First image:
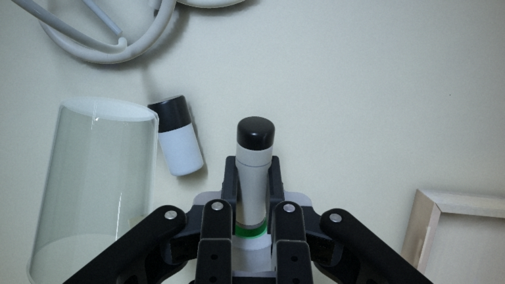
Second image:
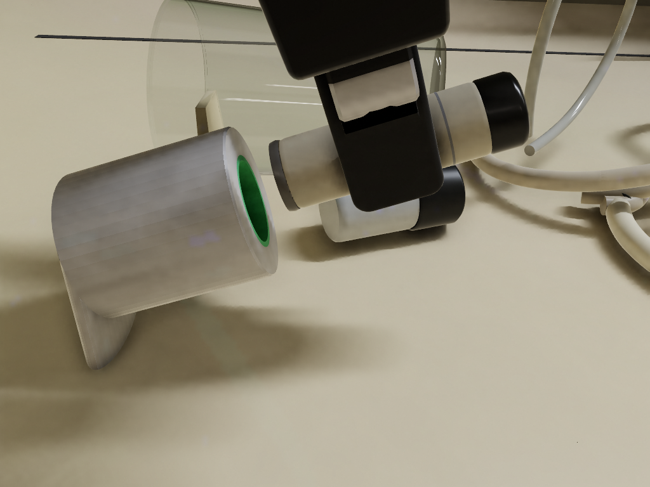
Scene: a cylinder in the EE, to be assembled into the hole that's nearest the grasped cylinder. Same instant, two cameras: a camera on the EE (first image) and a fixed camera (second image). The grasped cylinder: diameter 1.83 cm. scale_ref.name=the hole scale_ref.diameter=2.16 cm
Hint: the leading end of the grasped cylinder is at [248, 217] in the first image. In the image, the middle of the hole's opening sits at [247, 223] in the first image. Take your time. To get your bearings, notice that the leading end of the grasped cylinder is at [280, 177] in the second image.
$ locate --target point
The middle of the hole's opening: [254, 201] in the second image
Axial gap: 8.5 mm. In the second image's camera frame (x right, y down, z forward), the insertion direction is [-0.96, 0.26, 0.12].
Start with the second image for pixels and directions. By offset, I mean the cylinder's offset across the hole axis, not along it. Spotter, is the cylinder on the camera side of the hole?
Yes
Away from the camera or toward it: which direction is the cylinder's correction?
Away from the camera.
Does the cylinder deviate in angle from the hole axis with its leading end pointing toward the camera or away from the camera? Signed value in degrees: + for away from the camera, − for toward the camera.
1
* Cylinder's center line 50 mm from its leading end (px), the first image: [255, 142]
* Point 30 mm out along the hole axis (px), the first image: [250, 182]
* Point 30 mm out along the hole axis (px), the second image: [367, 169]
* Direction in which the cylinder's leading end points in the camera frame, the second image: [-0.96, 0.26, 0.13]
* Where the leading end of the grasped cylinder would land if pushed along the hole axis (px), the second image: [247, 186]
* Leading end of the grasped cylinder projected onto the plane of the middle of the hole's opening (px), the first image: [247, 228]
